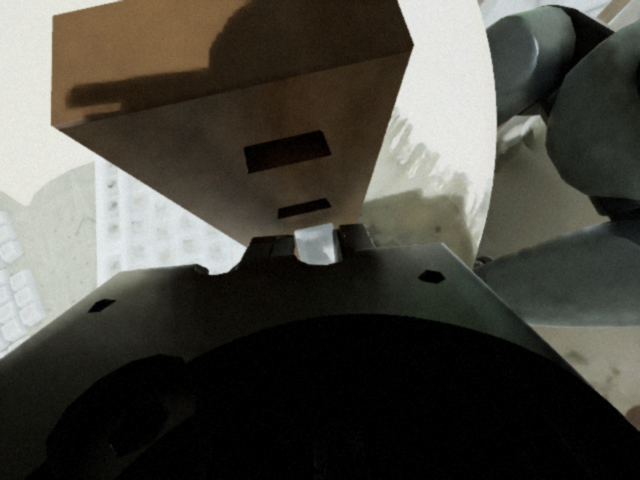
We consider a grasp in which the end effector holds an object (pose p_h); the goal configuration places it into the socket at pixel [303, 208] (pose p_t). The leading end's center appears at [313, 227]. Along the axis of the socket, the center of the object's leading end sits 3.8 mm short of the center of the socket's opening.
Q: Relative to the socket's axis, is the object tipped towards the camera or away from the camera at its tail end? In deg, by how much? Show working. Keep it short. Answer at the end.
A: If it were straight, the object would be seen about 74° from end-on
It's seen about 100° from end-on
Its tail end leans 100 - 74 = 26° away from the camera, so its leading end points towards the camera
=> 26° away
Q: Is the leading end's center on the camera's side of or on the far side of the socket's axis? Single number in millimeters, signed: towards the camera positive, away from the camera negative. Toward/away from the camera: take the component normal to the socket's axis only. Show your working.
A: Leading end at [313, 227], socket at [303, 208]
Gap along the axis ≈ 3.8 mm
Pushed straight in, it lands at [311, 218]
Its miss has a component of 11.7 px away from the camera
Scale that way ≈ 0.88 px/mm
Offset = 11.7 / 0.88 = 13.3 mm
=> -13.3
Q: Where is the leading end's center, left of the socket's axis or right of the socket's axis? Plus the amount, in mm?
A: 1.9 mm right
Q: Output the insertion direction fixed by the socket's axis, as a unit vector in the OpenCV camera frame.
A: [-0.22, -0.95, 0.23]
